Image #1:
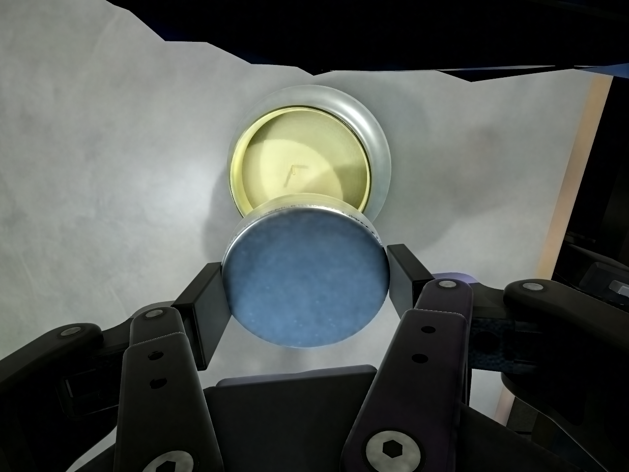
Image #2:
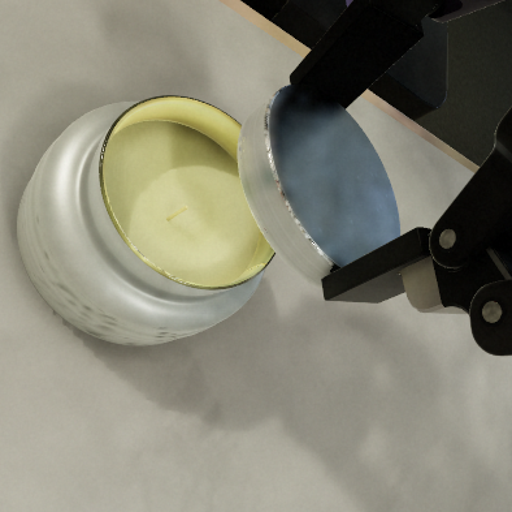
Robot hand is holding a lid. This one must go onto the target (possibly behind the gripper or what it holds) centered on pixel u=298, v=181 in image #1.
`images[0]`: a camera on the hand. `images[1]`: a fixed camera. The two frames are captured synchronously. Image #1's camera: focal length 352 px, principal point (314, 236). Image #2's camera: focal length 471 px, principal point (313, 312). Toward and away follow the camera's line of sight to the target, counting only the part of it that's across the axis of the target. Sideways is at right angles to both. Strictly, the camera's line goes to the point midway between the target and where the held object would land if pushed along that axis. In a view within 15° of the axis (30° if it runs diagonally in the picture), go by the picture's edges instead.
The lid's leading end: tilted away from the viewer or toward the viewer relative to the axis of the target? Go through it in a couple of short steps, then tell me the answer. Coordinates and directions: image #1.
Leading end at (305, 267)
10 mm back along its center line: (305, 281)
If it were straight, that would be at (301, 277)
The difference has a component of 1.5 px away from the viewer
At about 2.41 px/mm, that's 1.5 / 2.41 = 0.6 mm
Its tail end leans asin(0.6 / 10) = 3° that way, so its leading end points toward the viewer
Answer: Toward
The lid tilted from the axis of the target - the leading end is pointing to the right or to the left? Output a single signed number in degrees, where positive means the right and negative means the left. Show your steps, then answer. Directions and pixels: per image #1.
Leading end at (305, 267)
10 mm back along its center line: (305, 281)
If it were straight, that would be at (301, 277)
The difference has a component of 5.5 px to the right
At about 2.64 px/mm, that's 5.5 / 2.64 = 2.1 mm
Its tail end leans asin(2.1 / 10) = 12° that way, so its leading end points to the left
Answer: -12
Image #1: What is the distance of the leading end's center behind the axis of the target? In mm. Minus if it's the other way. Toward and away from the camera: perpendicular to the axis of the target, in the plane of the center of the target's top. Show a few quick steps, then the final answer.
Image #1: leading end at (305, 267), target at (298, 181)
Image #2: leading end at (314, 198), target at (204, 191)
Let g be the gap along the axis, d the offset away from image #1's camera, and s the offset to the right in image #1
s ≈ 19.5 mm
In image #1 it looks 21.4 mm out along the axis: 0.22 g + 0.93 d - 0.3 s = 21.4
In image #2 it looks 26.9 mm out along the axis: 0.57 g + 0.19 d + 0.8 s = 26.9
Solving: g = 10.9 mm, d = 26.7 mm
Answer: 26.7
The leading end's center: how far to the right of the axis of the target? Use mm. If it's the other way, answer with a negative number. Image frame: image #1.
19.5
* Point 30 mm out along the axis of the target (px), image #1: (284, 195)
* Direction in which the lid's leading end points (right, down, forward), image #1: [-0.04, -0.44, 0.90]
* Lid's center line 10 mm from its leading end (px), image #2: (337, 184)
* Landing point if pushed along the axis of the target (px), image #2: (293, 208)
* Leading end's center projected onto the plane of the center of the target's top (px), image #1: (308, 257)
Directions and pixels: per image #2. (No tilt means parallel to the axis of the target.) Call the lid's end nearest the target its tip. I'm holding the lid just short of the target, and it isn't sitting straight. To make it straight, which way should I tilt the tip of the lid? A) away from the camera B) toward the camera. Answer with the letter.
A
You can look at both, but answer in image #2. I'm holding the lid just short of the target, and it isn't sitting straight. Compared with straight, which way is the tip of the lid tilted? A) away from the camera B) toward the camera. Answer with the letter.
B
